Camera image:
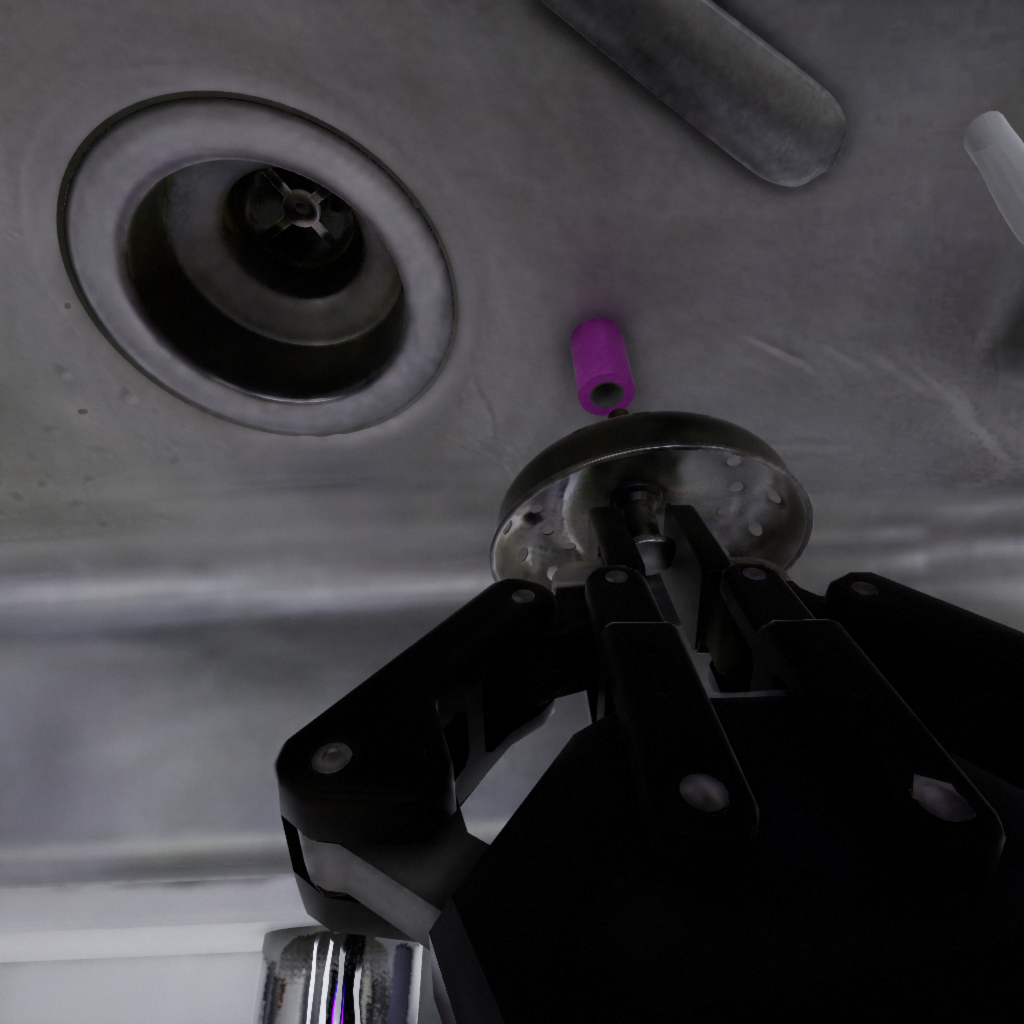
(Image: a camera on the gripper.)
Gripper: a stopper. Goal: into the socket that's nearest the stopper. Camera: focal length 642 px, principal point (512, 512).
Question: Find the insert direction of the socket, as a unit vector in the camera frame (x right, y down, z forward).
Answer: [-0.03, -0.78, 0.63]

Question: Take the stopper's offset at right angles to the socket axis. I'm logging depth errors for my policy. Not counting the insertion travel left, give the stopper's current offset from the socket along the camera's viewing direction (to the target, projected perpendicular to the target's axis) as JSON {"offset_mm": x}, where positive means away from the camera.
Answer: {"offset_mm": 3.5}

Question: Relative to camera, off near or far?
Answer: Far

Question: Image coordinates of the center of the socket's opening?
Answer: (606, 395)

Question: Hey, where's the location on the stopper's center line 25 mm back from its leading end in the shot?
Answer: (631, 476)

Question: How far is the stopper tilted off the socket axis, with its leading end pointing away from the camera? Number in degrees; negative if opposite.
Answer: 0

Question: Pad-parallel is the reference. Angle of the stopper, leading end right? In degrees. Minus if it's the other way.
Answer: -2

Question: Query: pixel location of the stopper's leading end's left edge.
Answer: (607, 416)

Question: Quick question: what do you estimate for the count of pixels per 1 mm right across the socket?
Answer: 3.4

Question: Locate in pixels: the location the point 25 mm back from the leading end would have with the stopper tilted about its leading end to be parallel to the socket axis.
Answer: (630, 476)

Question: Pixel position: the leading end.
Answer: (618, 414)

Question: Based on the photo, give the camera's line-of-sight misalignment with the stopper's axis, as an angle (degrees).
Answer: 44

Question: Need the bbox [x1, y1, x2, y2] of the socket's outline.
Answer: [592, 383, 621, 406]

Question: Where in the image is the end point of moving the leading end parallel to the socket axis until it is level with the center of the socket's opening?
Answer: (615, 401)

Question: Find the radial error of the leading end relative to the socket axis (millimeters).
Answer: 4.2
